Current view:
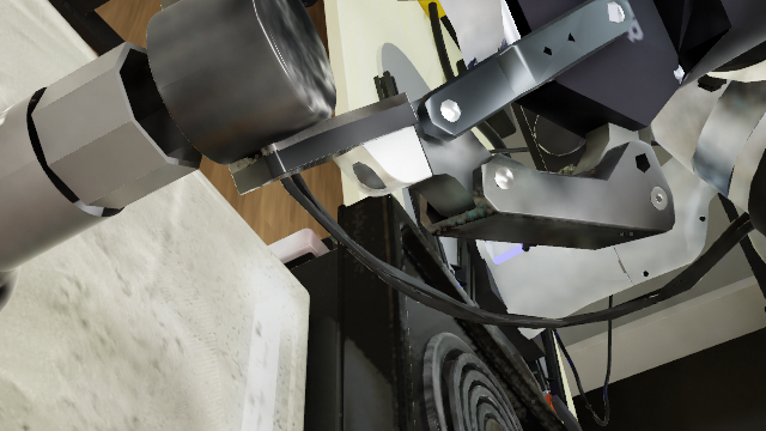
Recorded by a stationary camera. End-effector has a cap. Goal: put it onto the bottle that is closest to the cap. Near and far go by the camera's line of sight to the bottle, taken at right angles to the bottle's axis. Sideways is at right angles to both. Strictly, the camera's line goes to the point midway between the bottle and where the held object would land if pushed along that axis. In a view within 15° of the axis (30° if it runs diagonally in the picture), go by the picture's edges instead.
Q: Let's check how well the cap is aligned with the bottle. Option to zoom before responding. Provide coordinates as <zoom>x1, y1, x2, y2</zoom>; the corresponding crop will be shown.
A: <zoom>40, 0, 350, 310</zoom>
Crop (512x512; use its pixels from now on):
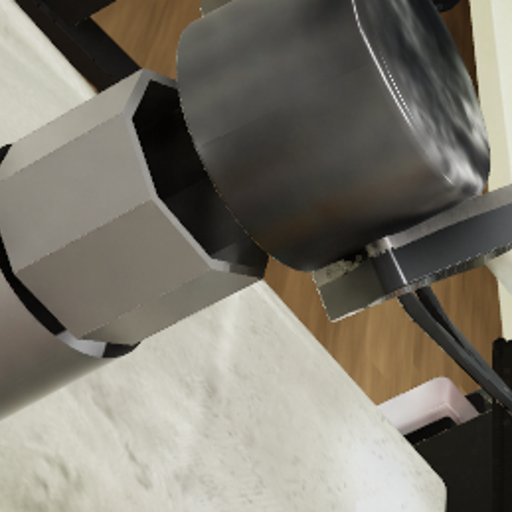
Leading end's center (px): [257, 147]
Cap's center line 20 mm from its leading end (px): [398, 80]
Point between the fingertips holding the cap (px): [285, 142]
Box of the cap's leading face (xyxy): [172, 20, 332, 274]
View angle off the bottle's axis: 63 deg
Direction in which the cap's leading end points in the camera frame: [-0.89, 0.36, 0.27]
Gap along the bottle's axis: 6 mm
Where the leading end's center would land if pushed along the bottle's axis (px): [217, 169]
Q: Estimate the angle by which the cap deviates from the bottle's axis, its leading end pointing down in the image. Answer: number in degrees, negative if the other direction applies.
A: -3
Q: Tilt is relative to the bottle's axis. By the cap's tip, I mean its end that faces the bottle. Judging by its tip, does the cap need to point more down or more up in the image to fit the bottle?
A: down
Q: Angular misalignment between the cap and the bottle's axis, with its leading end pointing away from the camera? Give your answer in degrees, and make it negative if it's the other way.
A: -1
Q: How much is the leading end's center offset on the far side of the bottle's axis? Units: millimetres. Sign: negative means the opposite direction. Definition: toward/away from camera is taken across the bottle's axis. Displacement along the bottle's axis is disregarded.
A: 4
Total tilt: 3 deg
